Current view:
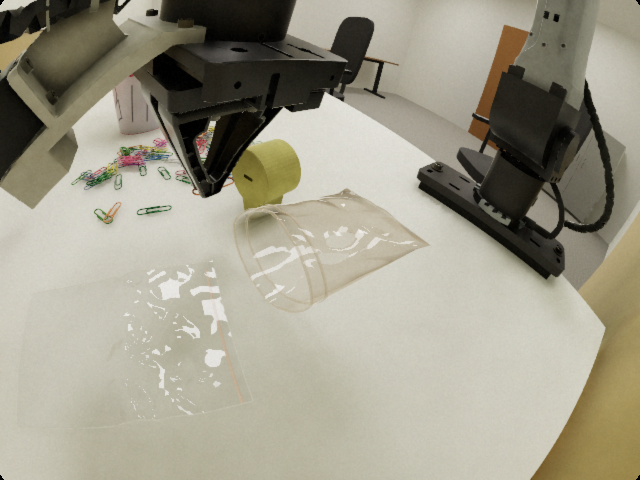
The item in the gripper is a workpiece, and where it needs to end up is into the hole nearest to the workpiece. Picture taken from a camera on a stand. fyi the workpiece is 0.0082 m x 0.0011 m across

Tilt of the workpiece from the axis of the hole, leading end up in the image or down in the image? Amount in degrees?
down, 1.5°

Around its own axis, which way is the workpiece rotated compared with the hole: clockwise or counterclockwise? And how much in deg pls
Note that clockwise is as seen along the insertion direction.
Unclear from this view: somewhere between 43.0° clockwise and 6.0° clockwise. A closer look or another angle would help.

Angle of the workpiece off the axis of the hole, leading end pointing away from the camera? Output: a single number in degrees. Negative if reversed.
0.9

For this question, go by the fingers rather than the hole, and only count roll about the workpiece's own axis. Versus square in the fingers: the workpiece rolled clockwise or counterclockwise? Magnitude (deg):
Hard to tell from this view: probably between 22.0° clockwise and 16.0° counterclockwise. I'd look again from closer, or from another side.

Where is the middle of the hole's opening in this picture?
x=248, y=178

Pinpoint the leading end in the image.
x=233, y=178

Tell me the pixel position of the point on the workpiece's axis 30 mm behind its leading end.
x=195, y=193

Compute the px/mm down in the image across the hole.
1.4

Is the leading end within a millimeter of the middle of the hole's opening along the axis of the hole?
no

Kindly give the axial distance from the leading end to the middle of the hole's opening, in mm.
11.0 mm

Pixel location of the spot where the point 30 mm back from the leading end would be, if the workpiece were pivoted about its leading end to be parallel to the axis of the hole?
x=195, y=194

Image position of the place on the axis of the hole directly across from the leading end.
x=235, y=183

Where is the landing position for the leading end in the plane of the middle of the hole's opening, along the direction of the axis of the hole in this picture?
x=245, y=173
